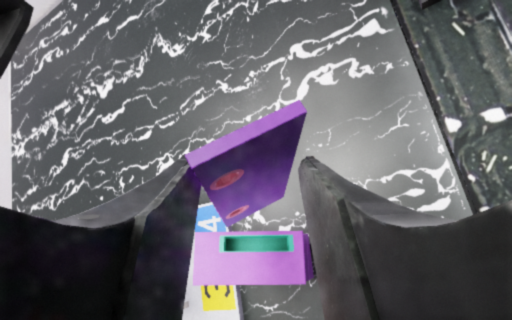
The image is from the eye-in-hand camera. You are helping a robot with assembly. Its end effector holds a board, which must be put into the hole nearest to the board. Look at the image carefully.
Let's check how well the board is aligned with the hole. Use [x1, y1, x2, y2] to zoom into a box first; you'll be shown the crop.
[160, 100, 370, 310]
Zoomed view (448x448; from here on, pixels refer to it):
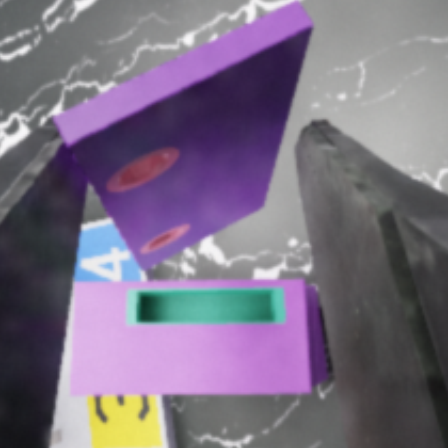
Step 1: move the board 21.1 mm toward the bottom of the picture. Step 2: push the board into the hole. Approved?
No. Twist the board 27.6 degrees clockwise, as seen from its rear end. Then make that move, and guide it straight in.
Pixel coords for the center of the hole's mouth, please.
(205, 306)
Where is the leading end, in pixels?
(200, 231)
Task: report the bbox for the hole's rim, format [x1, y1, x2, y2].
[136, 289, 275, 322]
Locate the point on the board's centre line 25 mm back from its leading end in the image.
(198, 214)
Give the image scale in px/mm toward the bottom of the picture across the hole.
2.6
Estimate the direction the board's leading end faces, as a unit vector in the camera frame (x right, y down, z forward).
[0.01, 0.36, 0.93]
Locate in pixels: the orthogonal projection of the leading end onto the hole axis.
(204, 293)
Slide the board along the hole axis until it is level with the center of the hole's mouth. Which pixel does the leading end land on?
(201, 252)
